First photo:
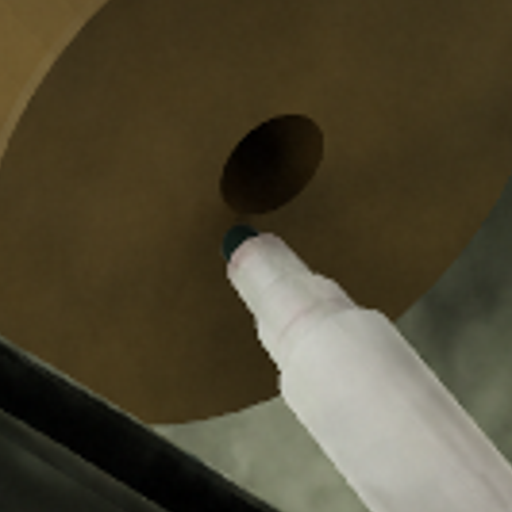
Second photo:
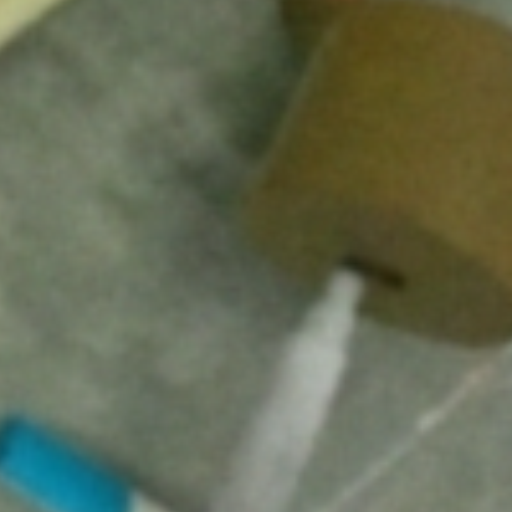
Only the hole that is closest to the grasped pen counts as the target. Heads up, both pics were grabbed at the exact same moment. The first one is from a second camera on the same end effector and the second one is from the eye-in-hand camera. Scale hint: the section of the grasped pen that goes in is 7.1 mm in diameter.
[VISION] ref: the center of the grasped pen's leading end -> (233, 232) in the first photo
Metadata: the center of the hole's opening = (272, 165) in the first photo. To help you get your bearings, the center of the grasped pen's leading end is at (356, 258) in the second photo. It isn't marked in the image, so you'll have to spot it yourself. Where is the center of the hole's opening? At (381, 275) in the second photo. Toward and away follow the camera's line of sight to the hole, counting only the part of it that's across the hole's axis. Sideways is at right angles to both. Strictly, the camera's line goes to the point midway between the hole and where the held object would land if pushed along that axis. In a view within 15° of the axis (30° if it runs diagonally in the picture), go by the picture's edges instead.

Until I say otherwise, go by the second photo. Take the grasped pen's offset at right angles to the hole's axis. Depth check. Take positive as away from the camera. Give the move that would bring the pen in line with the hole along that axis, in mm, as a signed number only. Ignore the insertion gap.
+3.7
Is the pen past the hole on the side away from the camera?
No
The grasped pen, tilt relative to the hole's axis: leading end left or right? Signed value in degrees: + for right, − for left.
-1
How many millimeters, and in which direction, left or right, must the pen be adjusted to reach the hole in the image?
4.5 mm, right
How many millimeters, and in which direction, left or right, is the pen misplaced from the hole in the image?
4.5 mm, left
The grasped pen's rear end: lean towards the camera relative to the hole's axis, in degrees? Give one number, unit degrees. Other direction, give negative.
3
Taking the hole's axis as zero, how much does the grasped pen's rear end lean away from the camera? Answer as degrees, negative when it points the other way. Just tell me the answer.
-3
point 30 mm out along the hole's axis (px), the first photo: (502, 410)
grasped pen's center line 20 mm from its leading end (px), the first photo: (365, 396)
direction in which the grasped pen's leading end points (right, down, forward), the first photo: [-0.43, -0.65, 0.62]
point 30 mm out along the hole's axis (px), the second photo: (304, 449)
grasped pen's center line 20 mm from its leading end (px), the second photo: (306, 373)
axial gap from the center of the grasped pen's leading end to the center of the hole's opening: 0.5 mm
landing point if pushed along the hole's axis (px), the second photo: (358, 255)
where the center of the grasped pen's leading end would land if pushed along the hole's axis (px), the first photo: (230, 229)
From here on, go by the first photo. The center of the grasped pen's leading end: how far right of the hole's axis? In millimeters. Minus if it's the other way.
-5.4
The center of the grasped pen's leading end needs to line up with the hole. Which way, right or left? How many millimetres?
5.4 mm right
